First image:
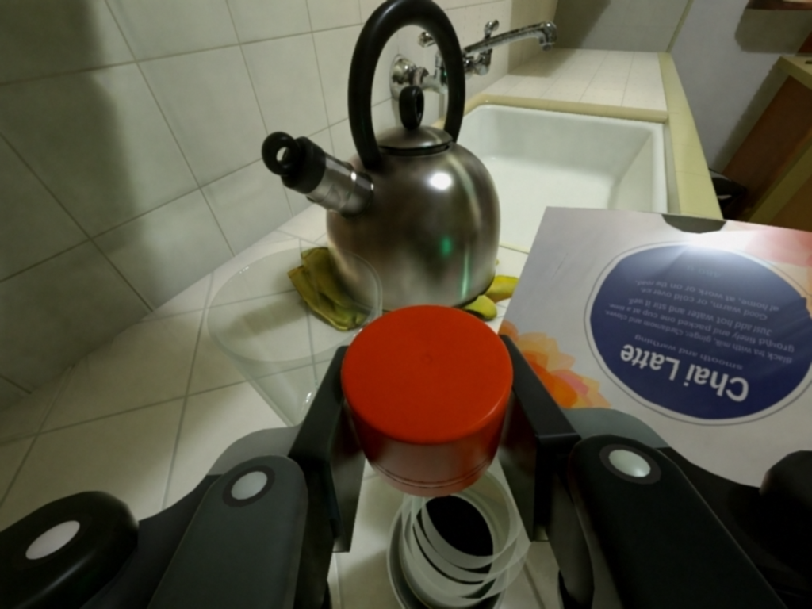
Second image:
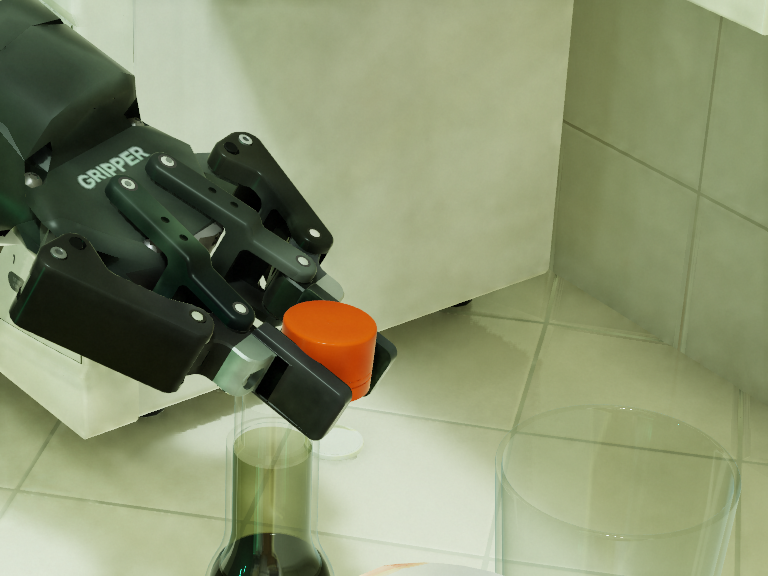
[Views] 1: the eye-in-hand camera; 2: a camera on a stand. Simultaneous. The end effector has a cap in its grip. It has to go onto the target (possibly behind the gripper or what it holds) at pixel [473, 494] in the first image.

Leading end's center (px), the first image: (428, 421)
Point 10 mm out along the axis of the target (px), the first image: (480, 479)
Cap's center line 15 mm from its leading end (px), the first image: (426, 382)
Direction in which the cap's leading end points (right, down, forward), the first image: [0.08, 0.75, 0.66]
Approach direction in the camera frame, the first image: [0.02, 0.71, 0.71]
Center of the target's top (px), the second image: (273, 397)
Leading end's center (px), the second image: (322, 380)
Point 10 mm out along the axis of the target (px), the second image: (274, 371)
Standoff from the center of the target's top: 6.0 mm
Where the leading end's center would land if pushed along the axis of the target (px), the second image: (322, 396)
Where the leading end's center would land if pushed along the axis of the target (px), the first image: (427, 432)
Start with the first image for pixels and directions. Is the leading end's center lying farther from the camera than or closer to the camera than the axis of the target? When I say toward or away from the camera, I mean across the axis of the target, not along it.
Farther
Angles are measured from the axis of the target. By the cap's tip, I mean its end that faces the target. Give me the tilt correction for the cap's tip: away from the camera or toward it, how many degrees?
Away from the camera, 3°
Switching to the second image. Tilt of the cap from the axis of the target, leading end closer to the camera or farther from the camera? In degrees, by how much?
1 degree closer
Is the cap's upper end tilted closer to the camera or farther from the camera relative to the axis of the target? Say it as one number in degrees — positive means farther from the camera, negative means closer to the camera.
1
